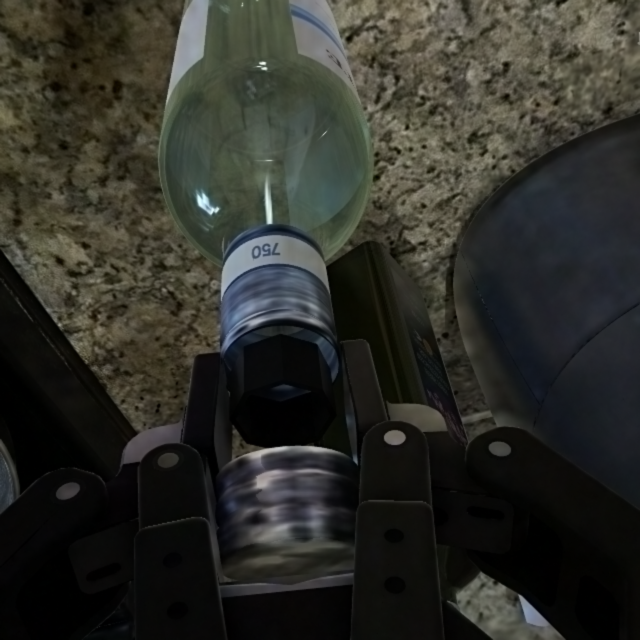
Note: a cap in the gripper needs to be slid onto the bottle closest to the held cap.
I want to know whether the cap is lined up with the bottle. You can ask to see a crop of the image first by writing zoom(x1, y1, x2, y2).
zoom(140, 280, 490, 630)
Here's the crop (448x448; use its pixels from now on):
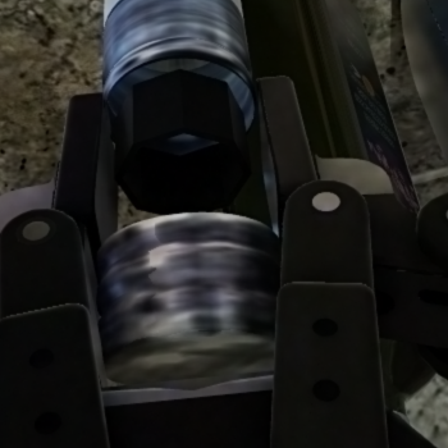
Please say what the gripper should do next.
Swing the cap's tail end 15 deg closer to the camera, pivoting on its leading end. Shift the cap 2.5 mm farther from the camera. Then push it straight on.
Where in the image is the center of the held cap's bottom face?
(189, 249)
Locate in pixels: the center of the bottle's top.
(183, 175)
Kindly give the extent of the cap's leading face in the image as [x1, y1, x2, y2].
[96, 210, 280, 283]
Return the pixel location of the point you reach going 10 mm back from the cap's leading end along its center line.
(193, 311)
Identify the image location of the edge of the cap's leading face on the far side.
(191, 282)
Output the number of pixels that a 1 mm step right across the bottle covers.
5.6
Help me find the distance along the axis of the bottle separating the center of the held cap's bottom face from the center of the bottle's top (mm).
18.1
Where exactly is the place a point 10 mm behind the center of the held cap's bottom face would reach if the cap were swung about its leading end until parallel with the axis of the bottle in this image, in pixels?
(192, 303)
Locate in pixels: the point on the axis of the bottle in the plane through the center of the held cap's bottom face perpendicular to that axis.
(189, 259)
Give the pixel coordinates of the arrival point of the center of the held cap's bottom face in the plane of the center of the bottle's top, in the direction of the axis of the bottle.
(183, 165)
